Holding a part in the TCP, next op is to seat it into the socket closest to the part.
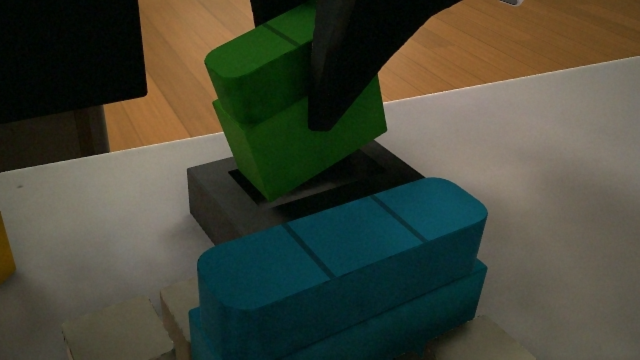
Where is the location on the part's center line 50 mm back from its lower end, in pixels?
x=285, y=52

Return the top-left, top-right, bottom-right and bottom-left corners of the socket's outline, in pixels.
x=226, y=171, x=347, y=139, x=388, y=171, x=262, y=210

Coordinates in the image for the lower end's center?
x=313, y=150

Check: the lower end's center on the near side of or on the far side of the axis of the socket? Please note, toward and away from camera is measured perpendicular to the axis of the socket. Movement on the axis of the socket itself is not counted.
near side

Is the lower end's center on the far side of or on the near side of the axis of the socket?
near side

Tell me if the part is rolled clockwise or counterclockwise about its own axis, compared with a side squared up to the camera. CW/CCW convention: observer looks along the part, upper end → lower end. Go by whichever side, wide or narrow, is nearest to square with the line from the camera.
counterclockwise

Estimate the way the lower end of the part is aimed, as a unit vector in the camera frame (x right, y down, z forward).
[0.21, 0.72, 0.66]

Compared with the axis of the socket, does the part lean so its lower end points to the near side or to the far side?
far side

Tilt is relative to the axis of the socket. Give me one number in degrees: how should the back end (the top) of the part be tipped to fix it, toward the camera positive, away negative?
-10.0°

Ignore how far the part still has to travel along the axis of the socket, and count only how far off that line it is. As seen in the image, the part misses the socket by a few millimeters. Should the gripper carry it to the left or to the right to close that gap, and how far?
To the left, 1.4 mm

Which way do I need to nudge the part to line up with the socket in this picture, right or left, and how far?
Left, 1.4 mm

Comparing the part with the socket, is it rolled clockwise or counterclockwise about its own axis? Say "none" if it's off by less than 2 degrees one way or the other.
none

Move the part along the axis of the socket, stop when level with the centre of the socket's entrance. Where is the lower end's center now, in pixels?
x=311, y=173

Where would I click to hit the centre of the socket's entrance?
x=308, y=171

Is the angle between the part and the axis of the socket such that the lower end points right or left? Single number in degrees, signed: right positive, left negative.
15.0

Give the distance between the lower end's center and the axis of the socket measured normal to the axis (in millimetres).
2.4 mm
